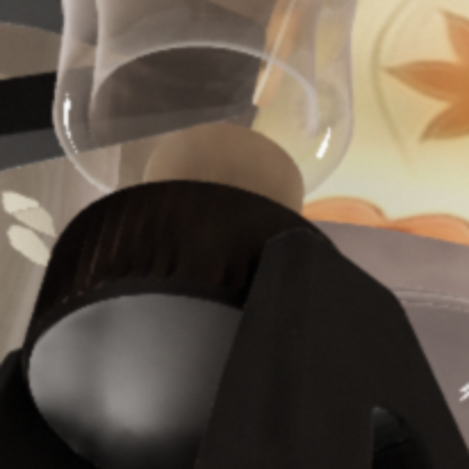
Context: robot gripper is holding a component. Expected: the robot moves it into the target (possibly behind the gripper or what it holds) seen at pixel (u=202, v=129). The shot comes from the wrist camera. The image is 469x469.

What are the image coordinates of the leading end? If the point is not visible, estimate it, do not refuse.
[225, 177]
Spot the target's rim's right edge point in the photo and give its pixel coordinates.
[318, 135]
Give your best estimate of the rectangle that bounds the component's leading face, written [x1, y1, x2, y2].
[148, 117, 305, 233]
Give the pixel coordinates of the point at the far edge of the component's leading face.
[222, 233]
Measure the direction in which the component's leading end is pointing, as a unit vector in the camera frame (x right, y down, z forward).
[0.19, -0.61, 0.77]
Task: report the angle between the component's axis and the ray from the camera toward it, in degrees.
43.9°
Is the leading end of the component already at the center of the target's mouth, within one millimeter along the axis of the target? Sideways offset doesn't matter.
no
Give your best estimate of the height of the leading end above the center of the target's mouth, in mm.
6.2 mm
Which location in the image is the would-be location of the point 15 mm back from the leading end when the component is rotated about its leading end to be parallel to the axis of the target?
[221, 305]
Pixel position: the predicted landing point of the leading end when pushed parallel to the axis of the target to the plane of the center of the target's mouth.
[227, 130]
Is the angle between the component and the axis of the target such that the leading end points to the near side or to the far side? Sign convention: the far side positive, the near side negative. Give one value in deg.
6.0
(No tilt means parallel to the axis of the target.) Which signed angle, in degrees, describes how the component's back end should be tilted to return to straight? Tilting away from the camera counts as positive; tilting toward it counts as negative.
+6.0°
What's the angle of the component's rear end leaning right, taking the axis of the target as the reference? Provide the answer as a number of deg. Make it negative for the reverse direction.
-6.3
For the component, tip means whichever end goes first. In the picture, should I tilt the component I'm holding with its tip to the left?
Yes
